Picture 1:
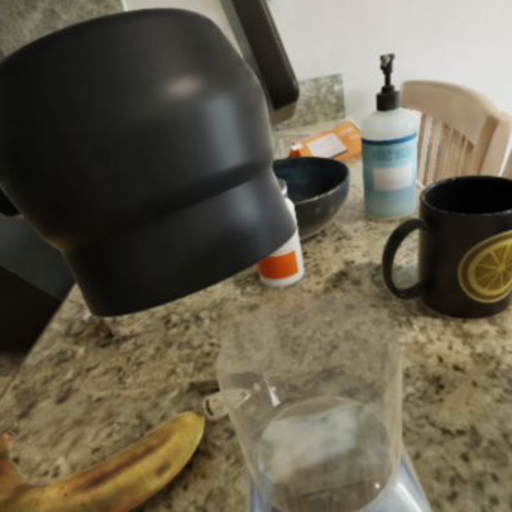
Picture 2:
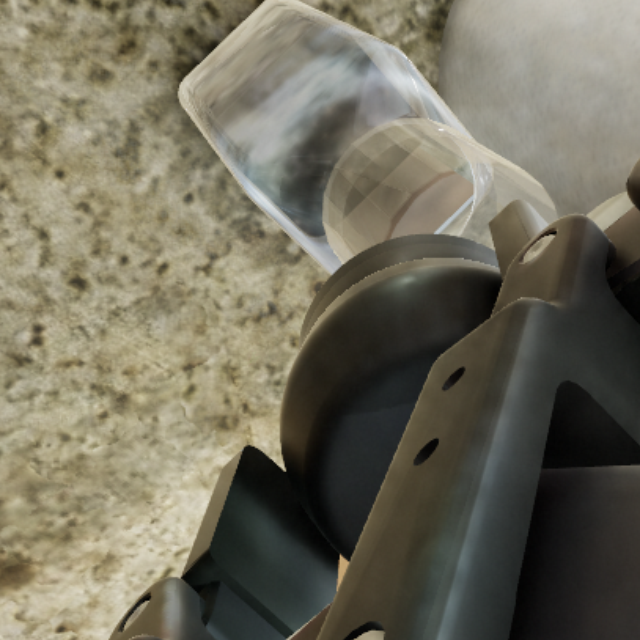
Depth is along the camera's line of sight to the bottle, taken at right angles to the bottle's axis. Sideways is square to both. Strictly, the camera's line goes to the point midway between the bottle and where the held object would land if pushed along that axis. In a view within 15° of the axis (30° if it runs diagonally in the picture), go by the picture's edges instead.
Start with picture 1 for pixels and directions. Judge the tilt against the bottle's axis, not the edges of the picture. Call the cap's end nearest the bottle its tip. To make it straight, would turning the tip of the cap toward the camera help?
No
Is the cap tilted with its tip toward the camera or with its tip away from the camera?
It's tilted 15° with its tip toward the camera.
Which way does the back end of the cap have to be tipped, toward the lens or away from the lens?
Toward the lens
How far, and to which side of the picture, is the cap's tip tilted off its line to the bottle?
8° to the right
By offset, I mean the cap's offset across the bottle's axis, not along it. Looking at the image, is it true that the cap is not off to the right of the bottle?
Yes
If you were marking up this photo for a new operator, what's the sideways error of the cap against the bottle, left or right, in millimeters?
Left, 20 mm
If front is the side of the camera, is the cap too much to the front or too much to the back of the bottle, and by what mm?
Too much to the back, 11 mm.
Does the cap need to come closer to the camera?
Yes.
